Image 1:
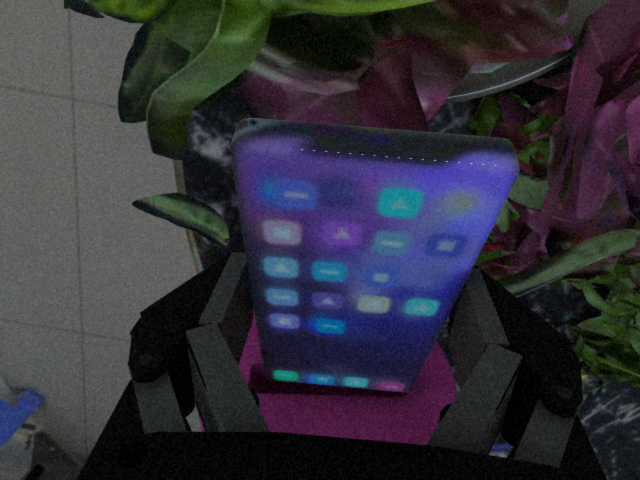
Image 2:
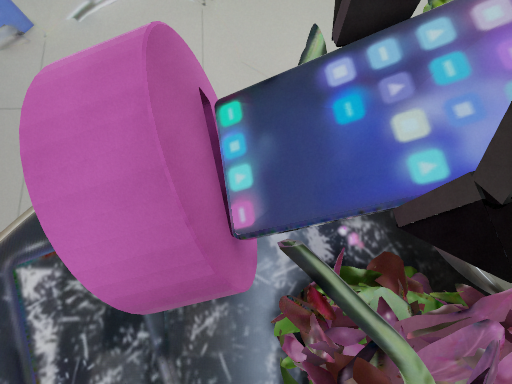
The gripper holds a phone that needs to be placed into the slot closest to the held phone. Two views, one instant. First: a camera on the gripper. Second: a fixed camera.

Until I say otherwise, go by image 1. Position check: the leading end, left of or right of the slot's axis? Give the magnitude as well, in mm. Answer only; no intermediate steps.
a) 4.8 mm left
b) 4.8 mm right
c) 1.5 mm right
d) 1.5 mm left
b
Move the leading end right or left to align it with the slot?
left
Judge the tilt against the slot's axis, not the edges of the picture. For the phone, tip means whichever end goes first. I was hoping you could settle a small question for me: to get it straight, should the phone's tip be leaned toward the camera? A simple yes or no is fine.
Yes
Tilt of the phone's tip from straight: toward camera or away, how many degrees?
Away, 11.4°
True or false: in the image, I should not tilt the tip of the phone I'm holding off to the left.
True
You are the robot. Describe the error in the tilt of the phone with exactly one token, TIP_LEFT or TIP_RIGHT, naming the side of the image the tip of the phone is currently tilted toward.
TIP_LEFT
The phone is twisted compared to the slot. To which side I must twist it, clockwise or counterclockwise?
Counterclockwise
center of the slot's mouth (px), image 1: (327, 379)
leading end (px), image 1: (337, 376)
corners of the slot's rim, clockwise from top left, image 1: (251, 363), (404, 366), (407, 397), (246, 392)
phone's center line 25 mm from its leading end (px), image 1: (341, 352)
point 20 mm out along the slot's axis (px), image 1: (326, 353)
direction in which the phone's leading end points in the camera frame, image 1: [-0.03, 0.62, 0.79]
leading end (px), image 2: (226, 168)
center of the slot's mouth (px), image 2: (219, 160)
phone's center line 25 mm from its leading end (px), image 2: (277, 152)
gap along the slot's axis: 2.6 mm
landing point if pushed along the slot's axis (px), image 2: (221, 170)
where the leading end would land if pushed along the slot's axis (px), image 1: (337, 379)
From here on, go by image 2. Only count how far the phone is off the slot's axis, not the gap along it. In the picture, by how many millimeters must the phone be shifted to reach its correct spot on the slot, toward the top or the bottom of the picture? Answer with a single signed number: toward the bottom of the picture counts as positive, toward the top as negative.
-4.5 mm
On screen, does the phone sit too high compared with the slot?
No
